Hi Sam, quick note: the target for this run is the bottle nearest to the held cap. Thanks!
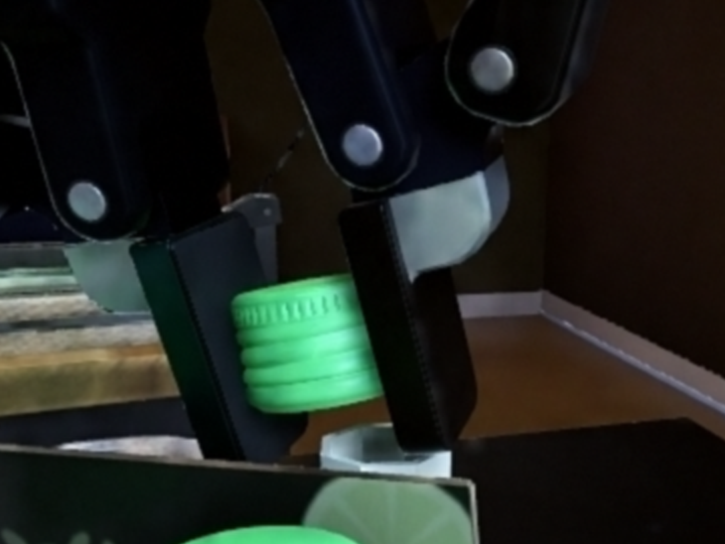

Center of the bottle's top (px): (385, 443)
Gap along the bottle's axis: 8 mm
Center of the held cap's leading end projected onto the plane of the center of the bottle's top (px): (340, 445)
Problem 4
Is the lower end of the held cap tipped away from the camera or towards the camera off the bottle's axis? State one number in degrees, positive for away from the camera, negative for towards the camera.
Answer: -7.8
